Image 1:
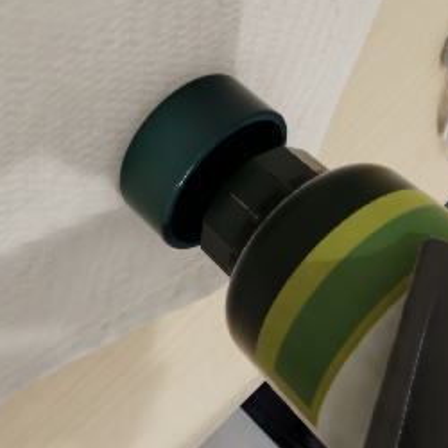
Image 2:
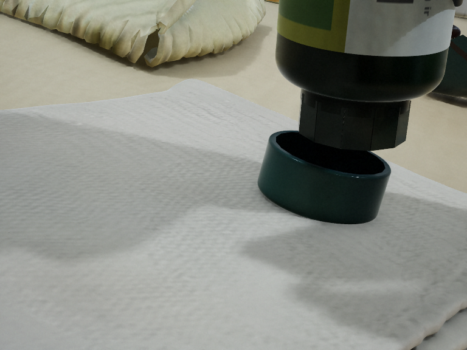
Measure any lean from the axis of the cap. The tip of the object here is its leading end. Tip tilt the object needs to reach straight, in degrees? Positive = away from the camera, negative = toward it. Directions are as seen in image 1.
-10°
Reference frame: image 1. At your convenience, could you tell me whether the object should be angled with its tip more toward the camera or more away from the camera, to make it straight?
Toward
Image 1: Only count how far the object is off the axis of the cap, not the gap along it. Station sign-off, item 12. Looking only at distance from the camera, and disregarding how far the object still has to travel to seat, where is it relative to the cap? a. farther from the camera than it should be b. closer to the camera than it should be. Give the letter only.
a
